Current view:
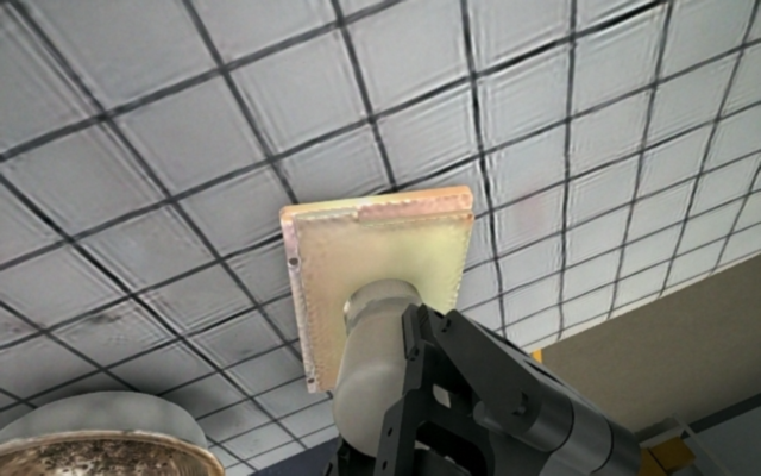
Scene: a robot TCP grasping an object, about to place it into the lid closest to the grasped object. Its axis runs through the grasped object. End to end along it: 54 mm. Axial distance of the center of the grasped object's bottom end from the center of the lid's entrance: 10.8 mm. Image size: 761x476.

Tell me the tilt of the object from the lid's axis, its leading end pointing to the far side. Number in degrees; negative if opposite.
24

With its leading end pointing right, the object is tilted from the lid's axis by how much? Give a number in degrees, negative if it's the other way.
11

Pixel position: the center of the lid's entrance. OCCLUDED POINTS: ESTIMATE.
(387, 324)

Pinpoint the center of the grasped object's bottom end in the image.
(392, 340)

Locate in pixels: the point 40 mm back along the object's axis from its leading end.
(391, 391)

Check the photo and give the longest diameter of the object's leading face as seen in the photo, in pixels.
78 px

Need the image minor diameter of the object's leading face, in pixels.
68 px

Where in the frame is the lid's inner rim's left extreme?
(351, 337)

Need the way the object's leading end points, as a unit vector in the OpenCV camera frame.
[0.04, -0.28, 0.96]

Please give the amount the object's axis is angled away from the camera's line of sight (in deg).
32 degrees

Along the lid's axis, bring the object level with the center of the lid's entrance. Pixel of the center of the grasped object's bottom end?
(386, 324)

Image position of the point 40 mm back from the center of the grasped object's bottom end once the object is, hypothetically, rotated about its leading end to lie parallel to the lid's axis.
(415, 410)
